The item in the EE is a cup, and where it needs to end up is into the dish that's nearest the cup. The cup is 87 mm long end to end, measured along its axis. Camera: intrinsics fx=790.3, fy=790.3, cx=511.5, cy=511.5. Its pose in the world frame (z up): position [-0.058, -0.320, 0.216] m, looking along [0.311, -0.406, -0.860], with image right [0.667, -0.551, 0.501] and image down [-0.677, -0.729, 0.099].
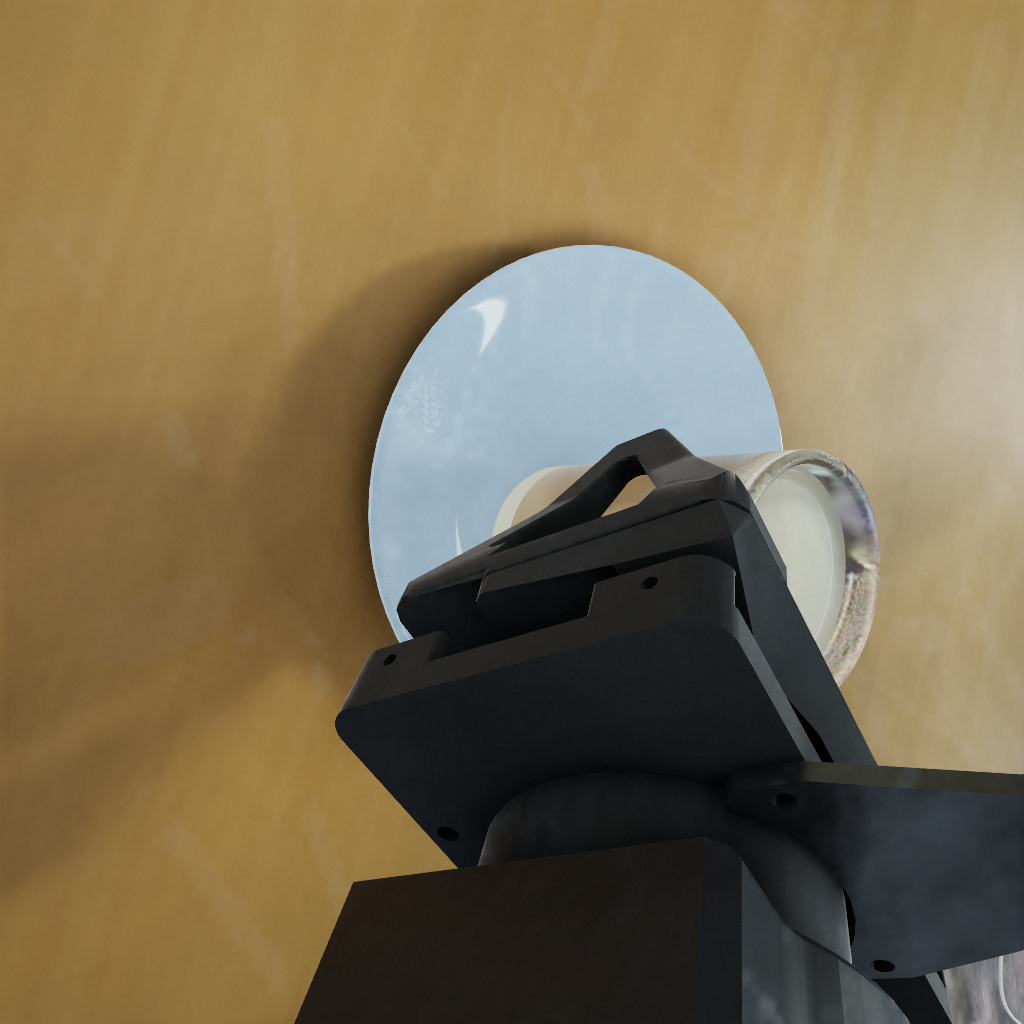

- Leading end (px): (553, 546)
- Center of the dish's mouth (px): (610, 503)
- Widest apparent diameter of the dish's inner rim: 486 px
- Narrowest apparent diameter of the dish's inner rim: 391 px
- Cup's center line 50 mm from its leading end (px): (680, 563)
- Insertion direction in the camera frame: [-0.50, -0.10, 0.86]
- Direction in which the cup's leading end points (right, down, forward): [-0.59, -0.05, 0.81]
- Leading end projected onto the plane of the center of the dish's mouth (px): (548, 545)
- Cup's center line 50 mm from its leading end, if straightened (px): (664, 574)
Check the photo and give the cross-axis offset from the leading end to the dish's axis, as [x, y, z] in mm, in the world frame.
[25.0, -5.8, 0.0]
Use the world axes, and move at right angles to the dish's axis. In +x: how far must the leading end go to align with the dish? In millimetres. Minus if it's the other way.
25
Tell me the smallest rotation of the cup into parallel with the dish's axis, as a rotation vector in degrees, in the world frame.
[-2, -6, 0]
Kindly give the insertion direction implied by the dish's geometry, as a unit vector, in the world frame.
[0.00, 0.00, -1.00]
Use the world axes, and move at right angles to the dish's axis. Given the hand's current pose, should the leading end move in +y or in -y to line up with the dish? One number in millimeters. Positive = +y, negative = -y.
-6
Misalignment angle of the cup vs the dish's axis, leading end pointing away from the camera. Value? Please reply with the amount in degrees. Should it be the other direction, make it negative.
-5.3
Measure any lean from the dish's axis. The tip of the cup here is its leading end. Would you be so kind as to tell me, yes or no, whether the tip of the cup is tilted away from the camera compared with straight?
No
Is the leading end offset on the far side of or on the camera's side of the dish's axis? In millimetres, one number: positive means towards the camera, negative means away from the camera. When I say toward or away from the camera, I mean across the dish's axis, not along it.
20
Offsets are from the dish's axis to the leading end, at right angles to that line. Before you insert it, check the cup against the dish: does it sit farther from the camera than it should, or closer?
Closer
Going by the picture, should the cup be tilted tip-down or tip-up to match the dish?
tip-up
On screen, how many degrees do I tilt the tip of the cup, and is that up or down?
3.8°, up
